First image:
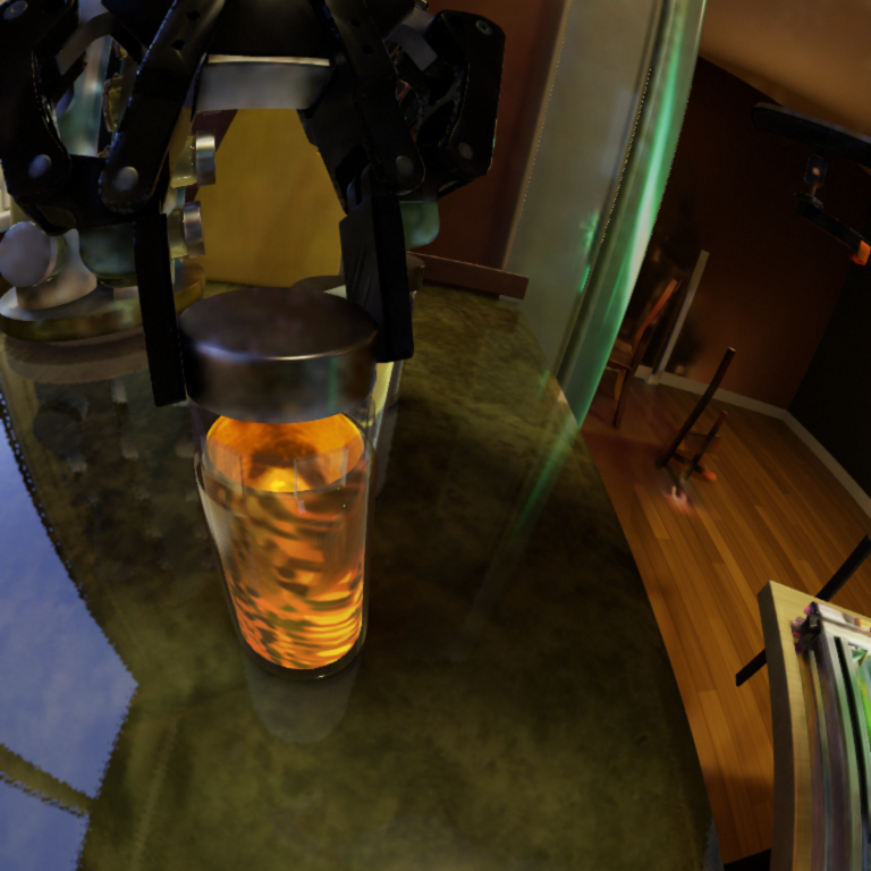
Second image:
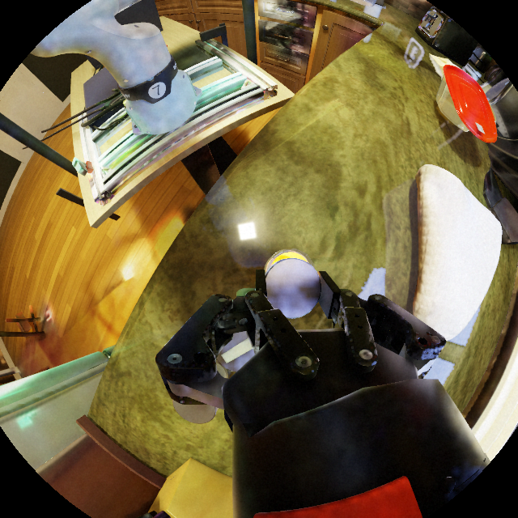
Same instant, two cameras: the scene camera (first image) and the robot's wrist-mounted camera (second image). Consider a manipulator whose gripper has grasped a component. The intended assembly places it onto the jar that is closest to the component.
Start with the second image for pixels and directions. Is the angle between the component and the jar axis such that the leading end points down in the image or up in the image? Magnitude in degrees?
1 degree up

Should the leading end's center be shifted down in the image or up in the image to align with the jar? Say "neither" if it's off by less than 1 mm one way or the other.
up

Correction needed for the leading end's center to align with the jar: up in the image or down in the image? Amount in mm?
11 mm up

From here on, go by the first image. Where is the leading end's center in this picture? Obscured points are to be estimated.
[278, 369]

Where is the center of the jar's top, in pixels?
[284, 403]

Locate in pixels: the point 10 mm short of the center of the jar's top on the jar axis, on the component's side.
[285, 359]

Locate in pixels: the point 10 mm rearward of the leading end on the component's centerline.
[279, 327]

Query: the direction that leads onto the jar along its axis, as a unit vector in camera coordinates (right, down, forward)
[-0.20, 0.82, 0.54]

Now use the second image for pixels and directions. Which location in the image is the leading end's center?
[290, 287]

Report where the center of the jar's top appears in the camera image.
[292, 272]

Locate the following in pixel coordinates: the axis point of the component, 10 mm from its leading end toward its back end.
[291, 287]

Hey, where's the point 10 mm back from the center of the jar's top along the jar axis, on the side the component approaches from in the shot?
[293, 272]

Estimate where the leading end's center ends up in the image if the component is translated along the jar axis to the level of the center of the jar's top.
[289, 286]

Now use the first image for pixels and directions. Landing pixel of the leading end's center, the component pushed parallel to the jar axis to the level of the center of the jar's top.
[278, 377]
